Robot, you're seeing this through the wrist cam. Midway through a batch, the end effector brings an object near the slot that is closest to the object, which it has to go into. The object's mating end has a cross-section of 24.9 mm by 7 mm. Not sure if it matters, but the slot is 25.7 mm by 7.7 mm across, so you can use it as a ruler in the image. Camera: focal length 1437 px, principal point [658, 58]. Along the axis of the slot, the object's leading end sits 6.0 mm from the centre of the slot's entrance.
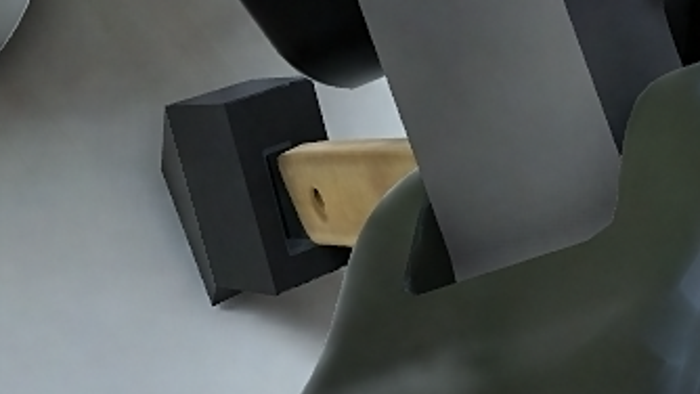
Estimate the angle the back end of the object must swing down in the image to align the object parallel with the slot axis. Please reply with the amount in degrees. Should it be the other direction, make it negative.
1
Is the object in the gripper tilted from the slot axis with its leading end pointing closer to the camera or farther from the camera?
Farther
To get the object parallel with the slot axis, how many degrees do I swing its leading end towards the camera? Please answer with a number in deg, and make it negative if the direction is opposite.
11
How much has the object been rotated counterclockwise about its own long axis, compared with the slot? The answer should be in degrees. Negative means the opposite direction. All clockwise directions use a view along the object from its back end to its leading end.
7
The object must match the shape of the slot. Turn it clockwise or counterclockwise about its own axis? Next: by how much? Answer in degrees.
7° clockwise
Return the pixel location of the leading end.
[302, 195]
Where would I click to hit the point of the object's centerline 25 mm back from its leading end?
[335, 195]
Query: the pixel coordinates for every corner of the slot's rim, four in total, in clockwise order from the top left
[263, 155], [289, 146], [315, 240], [289, 250]
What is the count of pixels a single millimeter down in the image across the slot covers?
3.9
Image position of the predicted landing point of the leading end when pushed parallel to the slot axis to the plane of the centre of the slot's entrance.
[291, 194]
